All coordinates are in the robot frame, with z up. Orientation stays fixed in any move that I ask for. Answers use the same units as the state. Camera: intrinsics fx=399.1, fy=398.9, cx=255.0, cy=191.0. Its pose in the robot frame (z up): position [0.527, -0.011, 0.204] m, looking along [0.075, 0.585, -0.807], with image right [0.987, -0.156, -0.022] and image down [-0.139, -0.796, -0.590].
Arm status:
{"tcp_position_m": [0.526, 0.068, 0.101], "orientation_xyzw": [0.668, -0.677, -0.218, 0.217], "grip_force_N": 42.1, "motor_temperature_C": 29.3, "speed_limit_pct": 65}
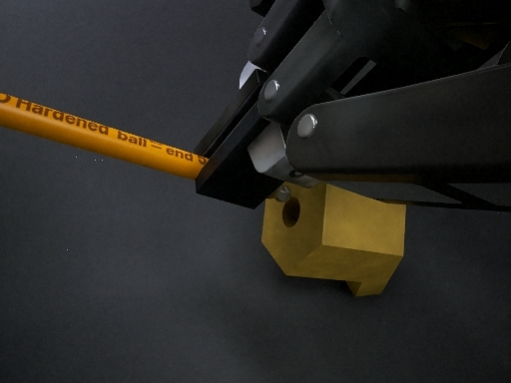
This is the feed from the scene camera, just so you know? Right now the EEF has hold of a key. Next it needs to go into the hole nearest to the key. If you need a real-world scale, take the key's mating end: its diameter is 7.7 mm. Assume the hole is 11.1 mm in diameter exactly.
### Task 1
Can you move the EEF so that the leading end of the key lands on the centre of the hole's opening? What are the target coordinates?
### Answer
[0.526, 0.063, 0.098]
